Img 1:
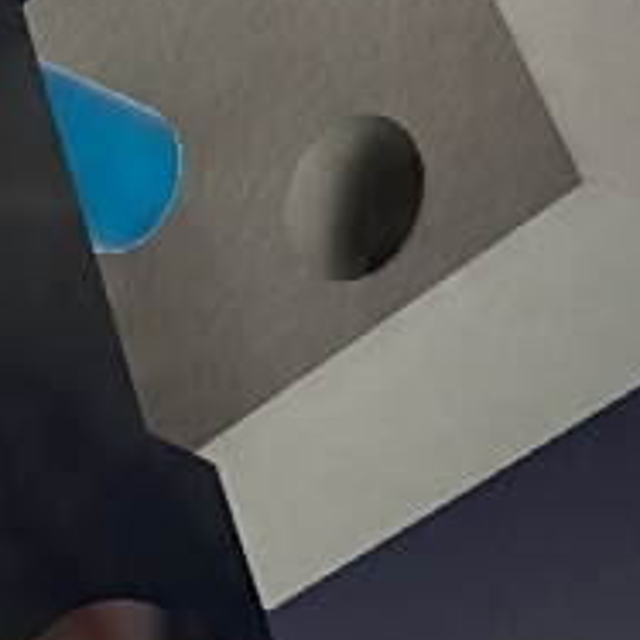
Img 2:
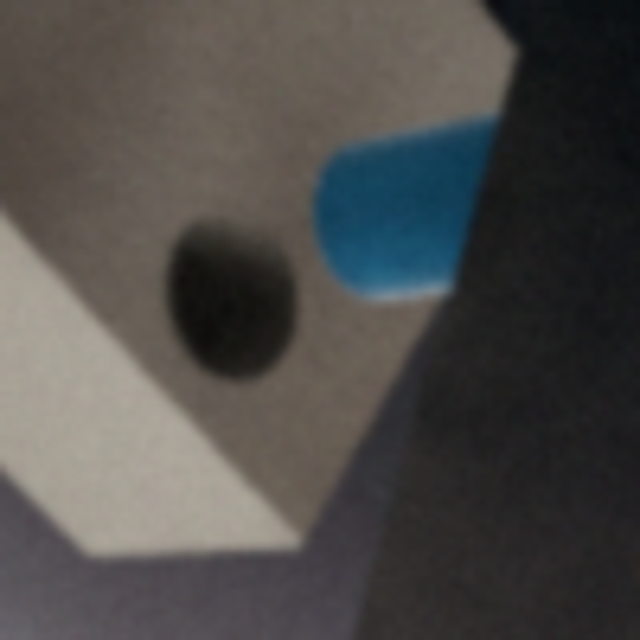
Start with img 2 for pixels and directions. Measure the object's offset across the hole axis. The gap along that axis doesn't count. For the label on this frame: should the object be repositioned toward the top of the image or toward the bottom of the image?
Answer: Bottom
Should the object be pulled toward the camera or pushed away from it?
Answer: pushed
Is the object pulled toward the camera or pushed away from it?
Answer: pulled
